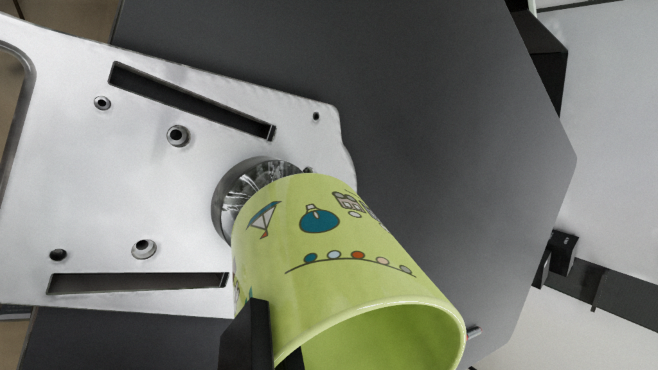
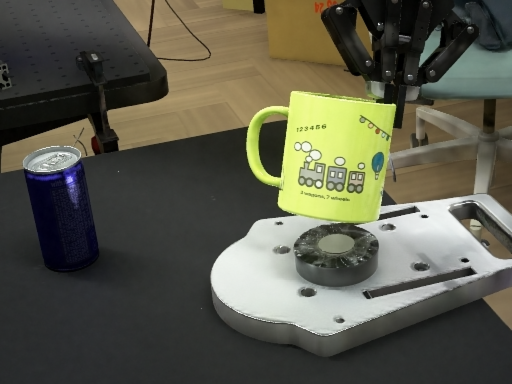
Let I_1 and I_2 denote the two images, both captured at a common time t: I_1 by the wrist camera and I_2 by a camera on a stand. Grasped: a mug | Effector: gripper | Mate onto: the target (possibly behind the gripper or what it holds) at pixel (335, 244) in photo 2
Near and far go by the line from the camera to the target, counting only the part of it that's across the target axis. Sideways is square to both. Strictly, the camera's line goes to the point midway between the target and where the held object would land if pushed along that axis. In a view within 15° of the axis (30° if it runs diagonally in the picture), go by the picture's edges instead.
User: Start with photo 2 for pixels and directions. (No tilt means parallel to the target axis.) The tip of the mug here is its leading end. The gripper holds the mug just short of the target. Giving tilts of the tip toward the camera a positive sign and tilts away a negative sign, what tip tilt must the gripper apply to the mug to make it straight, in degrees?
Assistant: -20.7°

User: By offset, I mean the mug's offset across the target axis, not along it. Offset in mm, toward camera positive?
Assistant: -2.3 mm

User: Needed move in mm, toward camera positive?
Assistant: 2.3 mm

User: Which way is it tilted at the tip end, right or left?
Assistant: left

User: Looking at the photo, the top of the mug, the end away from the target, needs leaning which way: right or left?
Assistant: left

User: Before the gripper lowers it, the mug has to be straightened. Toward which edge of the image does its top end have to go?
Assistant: Left

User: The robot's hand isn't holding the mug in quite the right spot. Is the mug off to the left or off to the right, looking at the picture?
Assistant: It's off to the left.

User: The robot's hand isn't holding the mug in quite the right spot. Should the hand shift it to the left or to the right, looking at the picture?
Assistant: It should shift it to the right.
